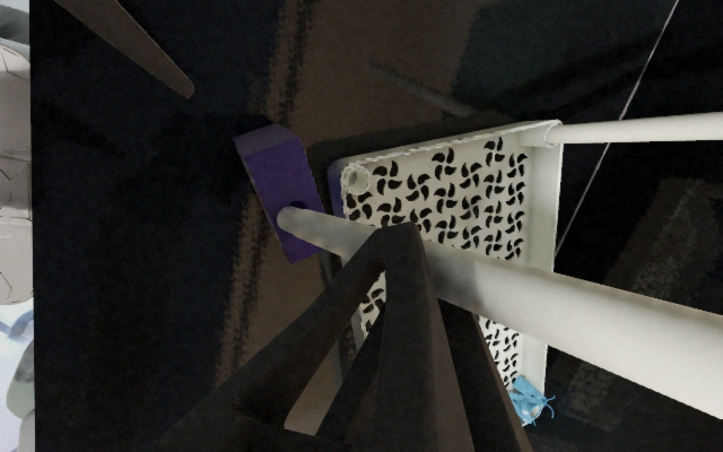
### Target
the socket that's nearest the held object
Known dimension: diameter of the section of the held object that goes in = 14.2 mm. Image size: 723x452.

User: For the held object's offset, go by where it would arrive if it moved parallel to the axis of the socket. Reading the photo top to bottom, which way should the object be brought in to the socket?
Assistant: Toward the bottom
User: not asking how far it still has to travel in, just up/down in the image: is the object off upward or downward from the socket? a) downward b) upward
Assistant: b
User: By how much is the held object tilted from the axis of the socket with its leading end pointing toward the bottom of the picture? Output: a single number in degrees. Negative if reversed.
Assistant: 10
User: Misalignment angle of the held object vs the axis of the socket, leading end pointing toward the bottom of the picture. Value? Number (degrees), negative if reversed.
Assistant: 10
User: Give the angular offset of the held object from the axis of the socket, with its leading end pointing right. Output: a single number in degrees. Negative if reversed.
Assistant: -12
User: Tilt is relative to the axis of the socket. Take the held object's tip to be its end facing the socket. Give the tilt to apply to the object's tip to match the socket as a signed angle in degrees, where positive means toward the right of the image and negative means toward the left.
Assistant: +12°
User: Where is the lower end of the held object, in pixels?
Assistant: (288, 218)
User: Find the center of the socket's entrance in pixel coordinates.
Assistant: (296, 214)
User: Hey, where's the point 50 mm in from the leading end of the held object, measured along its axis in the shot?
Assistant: (342, 236)
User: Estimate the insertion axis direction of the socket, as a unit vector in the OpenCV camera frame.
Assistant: [-0.42, -0.38, 0.82]
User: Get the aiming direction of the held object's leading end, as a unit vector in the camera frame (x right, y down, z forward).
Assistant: [-0.60, -0.16, 0.78]
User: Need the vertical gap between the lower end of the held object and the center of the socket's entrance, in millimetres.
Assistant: 12 mm
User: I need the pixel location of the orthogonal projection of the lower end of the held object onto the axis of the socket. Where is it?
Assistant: (302, 222)
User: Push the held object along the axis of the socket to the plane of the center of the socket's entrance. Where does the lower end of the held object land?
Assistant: (282, 210)
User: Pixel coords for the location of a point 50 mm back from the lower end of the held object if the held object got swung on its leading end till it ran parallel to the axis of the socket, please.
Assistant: (319, 264)
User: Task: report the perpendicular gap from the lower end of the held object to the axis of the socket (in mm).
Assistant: 8 mm
